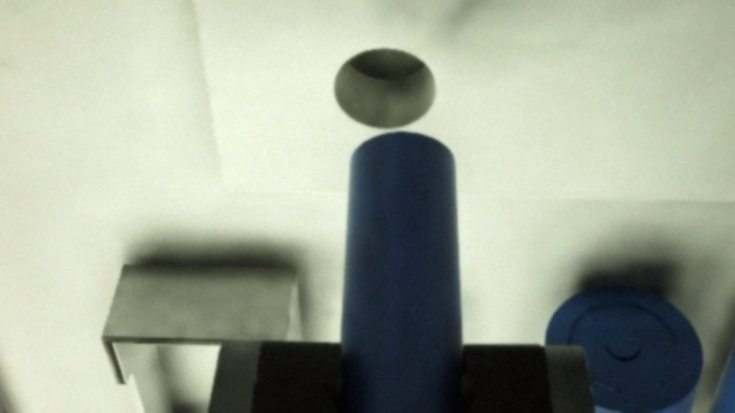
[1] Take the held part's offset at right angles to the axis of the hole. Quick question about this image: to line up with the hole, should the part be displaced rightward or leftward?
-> It should be displaced leftward.
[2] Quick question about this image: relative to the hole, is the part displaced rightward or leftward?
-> It's displaced rightward.
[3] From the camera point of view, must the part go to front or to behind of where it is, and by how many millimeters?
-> To behind, 2.2 mm
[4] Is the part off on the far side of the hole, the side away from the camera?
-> No
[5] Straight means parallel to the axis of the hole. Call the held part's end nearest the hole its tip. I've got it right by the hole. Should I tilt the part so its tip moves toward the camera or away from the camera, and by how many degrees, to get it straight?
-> Tip away from the camera, 7.0°
